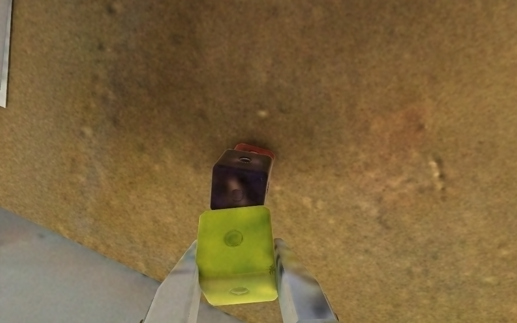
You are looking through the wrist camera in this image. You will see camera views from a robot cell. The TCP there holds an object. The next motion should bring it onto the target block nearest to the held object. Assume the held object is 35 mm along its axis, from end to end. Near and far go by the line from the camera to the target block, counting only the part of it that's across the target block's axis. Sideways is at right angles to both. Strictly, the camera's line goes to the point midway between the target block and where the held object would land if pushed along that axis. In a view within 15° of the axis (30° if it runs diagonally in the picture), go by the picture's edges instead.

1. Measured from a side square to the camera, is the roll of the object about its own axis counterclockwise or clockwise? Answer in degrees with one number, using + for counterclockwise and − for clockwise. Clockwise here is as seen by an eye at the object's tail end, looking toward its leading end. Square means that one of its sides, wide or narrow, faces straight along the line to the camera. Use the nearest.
+8

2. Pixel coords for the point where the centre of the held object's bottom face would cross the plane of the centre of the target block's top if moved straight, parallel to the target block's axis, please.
(249, 196)

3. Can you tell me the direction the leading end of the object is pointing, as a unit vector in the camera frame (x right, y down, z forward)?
[-0.05, -0.72, 0.70]

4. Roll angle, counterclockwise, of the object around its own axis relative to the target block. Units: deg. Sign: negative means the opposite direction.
+11

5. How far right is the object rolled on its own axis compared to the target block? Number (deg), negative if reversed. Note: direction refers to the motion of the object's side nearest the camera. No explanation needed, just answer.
-11

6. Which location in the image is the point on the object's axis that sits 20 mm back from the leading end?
(239, 259)

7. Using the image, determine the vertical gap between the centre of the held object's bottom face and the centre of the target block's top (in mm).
31.5

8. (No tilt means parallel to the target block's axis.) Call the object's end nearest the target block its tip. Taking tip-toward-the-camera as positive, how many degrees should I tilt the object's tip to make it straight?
-19 degrees

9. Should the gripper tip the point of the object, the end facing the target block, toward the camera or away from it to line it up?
Away from it

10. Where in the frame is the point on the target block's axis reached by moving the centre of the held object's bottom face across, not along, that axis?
(223, 223)

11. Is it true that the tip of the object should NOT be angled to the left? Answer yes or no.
yes

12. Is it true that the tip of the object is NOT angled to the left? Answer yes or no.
no

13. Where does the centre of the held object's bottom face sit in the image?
(238, 224)

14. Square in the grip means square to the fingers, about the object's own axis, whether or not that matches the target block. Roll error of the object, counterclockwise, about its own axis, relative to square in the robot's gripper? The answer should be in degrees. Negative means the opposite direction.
+9

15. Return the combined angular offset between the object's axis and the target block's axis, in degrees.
26
